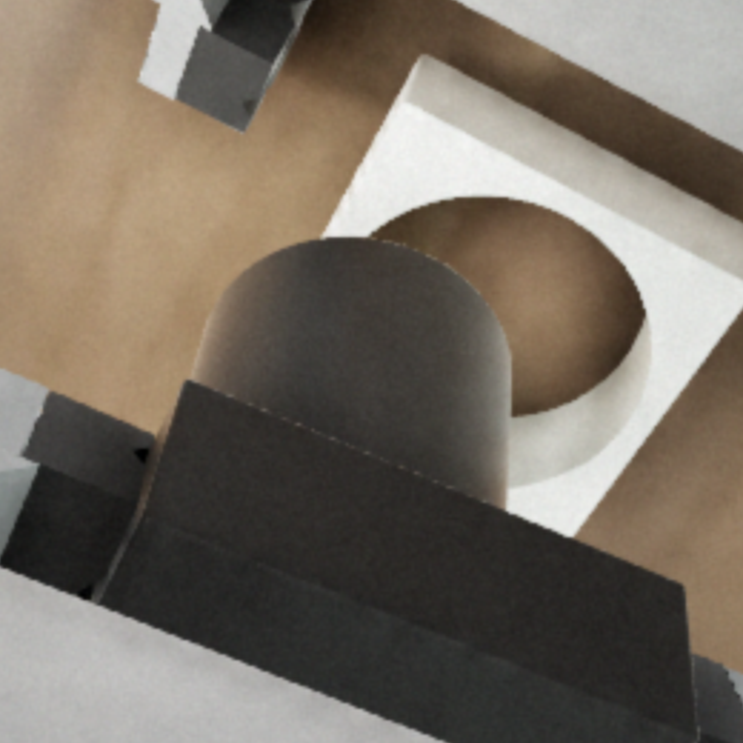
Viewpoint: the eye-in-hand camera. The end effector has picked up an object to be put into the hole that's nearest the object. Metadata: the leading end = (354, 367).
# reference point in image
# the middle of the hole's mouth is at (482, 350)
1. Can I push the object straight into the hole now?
No. Swing the object's back end 5 deg left and 7 deg towards the camera, pivoting on its leading end. Move the object 14.3 mm right and 2.5 mm away from the camera. Then push it straight in.
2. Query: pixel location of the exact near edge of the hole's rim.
(524, 200)
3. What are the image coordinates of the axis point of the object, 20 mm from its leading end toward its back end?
(336, 477)
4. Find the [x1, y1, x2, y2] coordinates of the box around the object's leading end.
[202, 234, 511, 485]
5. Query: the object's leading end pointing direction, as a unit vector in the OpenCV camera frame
[0.15, -0.62, 0.77]
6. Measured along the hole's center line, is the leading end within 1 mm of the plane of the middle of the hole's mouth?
No
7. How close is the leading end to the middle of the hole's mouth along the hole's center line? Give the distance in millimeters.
16.9 mm
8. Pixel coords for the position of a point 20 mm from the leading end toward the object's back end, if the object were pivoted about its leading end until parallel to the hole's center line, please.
(325, 455)
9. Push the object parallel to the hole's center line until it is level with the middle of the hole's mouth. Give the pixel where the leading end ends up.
(375, 305)
